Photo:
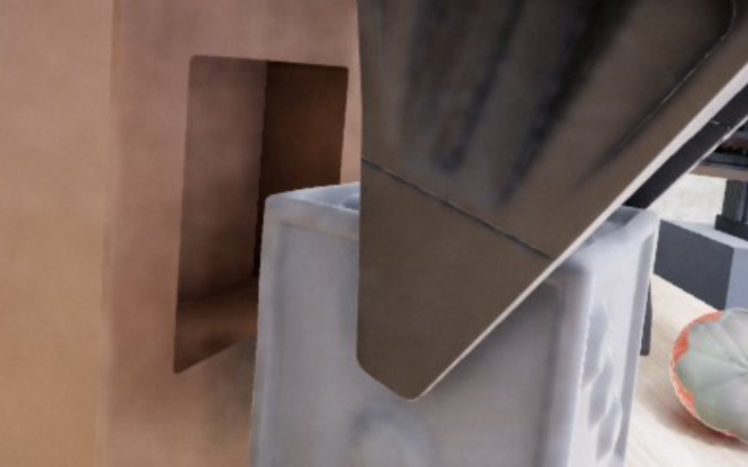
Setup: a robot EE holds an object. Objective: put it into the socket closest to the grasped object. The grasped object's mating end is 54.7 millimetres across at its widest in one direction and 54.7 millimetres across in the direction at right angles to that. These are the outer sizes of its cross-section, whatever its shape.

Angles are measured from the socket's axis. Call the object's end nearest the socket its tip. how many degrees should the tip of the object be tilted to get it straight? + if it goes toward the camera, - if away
+5°
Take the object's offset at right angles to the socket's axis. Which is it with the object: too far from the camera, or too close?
Too far from the camera, 12.6 mm.
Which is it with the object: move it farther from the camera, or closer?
Move it closer to the camera, 12.6 mm.
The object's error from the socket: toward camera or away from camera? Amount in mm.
Away from camera, 12.6 mm.
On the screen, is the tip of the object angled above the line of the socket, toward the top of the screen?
Yes
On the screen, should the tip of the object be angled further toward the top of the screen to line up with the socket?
No
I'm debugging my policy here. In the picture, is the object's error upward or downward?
Downward
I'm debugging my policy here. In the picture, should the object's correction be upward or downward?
Upward
